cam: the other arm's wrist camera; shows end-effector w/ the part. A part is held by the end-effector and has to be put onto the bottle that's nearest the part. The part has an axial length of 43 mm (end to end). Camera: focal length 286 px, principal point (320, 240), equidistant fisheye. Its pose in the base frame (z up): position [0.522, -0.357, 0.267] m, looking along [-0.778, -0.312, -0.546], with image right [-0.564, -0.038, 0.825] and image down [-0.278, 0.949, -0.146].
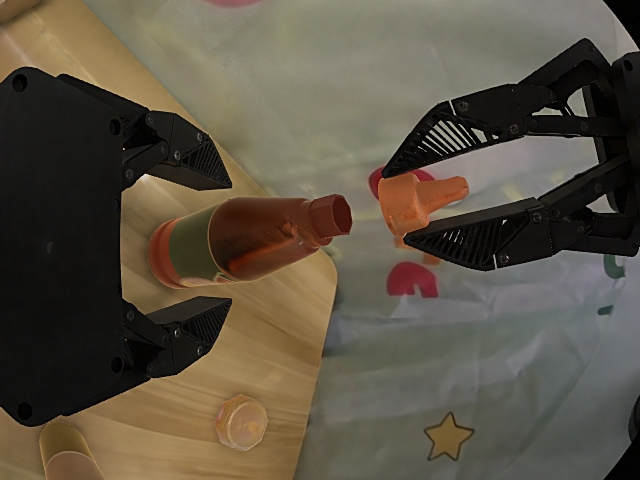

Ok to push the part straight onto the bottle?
No. Tilt the part's back end 4° down in the image, pivoting on its leading end. Shift the part 1.9 mm up in the image. Then push it straight on.
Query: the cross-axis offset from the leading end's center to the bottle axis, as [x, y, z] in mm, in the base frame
[1.2, -1.5, 0.0]
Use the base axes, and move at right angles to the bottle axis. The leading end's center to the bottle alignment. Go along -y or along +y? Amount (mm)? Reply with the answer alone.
1.5 mm -y
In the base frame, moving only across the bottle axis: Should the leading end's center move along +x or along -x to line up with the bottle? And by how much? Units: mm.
1.2 mm +x
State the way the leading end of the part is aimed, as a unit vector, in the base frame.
[-0.02, 0.07, -1.00]
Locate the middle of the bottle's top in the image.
(342, 214)
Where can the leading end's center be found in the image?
(390, 207)
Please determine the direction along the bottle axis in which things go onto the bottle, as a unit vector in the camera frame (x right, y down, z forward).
[-0.83, 0.15, 0.55]
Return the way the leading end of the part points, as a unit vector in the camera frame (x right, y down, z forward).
[-0.82, 0.22, 0.53]
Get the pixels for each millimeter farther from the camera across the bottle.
0.8
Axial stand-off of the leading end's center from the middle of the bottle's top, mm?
28.9 mm
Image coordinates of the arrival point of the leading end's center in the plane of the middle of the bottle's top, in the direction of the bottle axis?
(343, 217)
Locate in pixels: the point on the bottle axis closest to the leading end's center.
(389, 204)
